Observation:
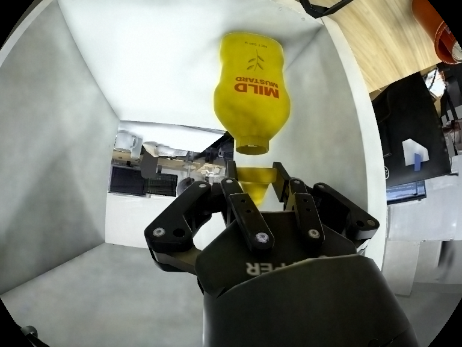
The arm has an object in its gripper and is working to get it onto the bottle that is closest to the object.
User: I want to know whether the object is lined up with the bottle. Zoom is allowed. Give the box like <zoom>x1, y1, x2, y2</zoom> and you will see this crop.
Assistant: <zoom>210, 110, 310, 210</zoom>
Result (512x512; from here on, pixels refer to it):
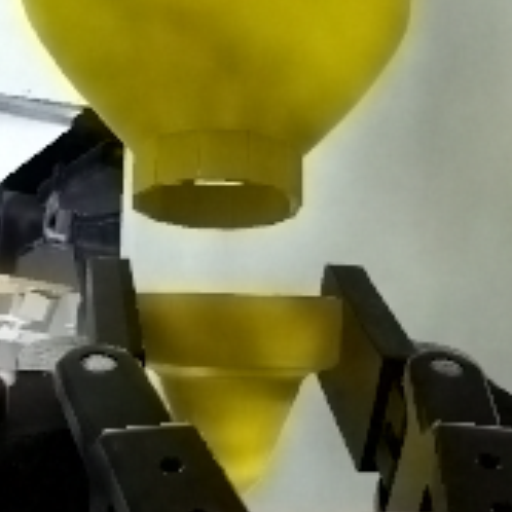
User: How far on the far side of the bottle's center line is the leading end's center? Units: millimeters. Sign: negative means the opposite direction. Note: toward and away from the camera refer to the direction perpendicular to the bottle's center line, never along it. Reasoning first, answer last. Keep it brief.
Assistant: Leading end at (232,295), bottle at (216,206)
Gap along the axis ≈ 18.6 mm
Pushed straight on, it lands at (234,194)
Its miss has a component of 12.3 px to the near side
Scale that way ≈ 1.68 px/mm
Offset = 12.3 / 1.68 = 7.3 mm
Final answer: -7.3
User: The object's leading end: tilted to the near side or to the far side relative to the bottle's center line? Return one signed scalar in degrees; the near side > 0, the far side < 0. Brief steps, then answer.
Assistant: If it were straight, the object would be seen about 78° from end-on
It's seen about 89° from end-on
Its tail end leans 89 - 78 = 11° to the far side, so its leading end points to the near side
Final answer: 11
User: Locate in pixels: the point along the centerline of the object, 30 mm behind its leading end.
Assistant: (227,465)
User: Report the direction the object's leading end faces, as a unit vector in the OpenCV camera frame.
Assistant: [0.03, -1.00, -0.01]
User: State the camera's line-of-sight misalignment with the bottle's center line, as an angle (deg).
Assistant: 72 degrees
